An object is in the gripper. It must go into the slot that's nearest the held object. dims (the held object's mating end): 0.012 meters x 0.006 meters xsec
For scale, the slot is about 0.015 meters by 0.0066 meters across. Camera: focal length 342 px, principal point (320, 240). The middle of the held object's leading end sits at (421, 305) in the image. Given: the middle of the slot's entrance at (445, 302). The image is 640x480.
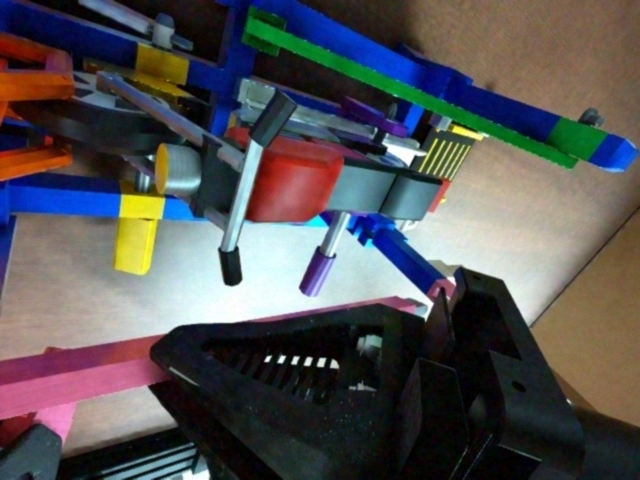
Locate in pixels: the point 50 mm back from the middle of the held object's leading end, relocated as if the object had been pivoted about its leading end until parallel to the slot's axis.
(354, 315)
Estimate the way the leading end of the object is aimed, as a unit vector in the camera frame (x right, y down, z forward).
[0.83, -0.02, 0.56]
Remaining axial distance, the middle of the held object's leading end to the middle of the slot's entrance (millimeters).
8 mm
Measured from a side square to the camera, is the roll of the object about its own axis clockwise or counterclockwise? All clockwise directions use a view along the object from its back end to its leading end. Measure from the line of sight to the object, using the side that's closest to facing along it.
Clockwise
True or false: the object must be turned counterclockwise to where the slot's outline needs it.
False
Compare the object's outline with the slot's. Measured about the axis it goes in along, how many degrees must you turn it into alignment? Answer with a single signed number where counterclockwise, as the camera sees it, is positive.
-23 degrees
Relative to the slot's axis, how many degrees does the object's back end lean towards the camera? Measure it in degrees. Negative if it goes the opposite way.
-3
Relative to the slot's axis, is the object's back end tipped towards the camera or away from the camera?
Away
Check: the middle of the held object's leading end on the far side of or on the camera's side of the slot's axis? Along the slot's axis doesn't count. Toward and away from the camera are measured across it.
Far side
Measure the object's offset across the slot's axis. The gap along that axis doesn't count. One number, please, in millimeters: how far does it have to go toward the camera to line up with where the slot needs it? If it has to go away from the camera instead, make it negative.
+10 mm
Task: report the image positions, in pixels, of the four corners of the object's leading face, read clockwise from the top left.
(414, 298), (429, 304), (428, 312), (413, 305)
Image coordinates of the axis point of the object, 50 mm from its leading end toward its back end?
(351, 319)
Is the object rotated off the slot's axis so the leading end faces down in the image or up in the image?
Up
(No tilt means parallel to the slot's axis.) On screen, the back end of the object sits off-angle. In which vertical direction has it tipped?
Down
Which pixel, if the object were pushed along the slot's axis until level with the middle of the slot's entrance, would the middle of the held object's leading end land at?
(430, 304)
